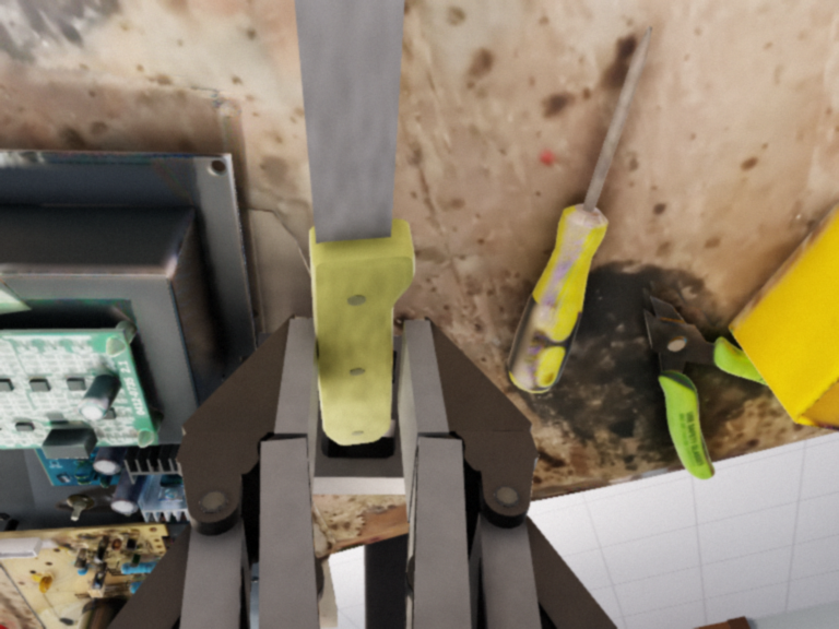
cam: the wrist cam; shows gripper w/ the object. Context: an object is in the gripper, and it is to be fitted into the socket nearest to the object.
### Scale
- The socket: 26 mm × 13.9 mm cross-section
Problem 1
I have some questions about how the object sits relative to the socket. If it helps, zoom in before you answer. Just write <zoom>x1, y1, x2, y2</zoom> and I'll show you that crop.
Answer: <zoom>270, 360, 420, 510</zoom>
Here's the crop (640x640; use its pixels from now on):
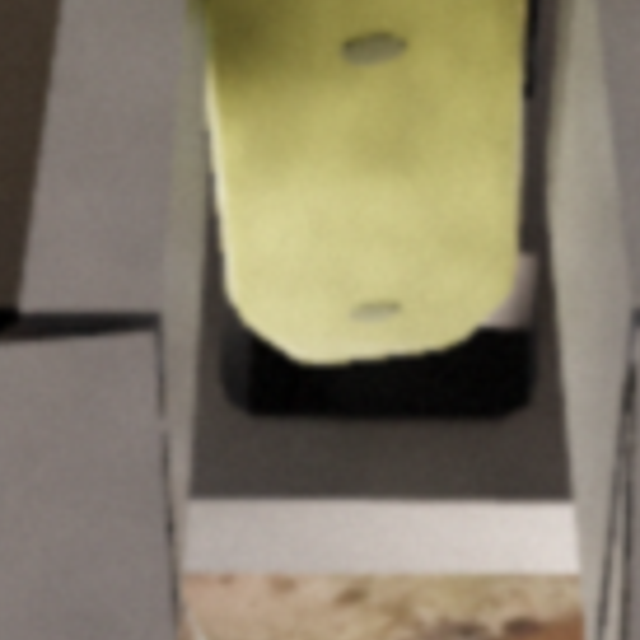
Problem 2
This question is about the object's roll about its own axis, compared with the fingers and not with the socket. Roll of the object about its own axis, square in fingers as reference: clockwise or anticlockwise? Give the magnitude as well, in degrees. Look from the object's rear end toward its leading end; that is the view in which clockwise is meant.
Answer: anticlockwise, 6°
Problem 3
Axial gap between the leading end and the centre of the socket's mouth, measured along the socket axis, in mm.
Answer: Unclear from nearly end-on: probably 0 to 17 mm. A side view would help.
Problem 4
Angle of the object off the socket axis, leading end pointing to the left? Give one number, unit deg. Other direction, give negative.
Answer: 1
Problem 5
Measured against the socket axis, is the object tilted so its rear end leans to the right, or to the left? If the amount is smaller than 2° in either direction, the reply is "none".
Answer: none
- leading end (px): [375, 310]
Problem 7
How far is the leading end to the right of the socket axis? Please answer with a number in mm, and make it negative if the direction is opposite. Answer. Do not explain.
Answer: -0.2
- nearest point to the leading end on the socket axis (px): [378, 308]
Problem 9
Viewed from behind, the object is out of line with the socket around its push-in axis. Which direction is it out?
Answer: Counterclockwise
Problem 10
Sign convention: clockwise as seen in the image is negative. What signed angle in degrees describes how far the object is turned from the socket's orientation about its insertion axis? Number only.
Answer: 8
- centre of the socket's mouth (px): [381, 335]
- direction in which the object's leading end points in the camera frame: [-0.08, 0.50, 0.86]
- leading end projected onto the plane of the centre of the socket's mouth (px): [378, 337]
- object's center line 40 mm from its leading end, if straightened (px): [360, 179]
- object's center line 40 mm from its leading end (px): [371, 106]
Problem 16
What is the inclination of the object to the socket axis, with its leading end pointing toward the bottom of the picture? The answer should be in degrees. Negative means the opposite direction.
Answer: 7
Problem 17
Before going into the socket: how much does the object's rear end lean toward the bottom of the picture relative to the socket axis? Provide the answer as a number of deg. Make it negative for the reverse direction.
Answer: -7
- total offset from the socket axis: 0.3 mm
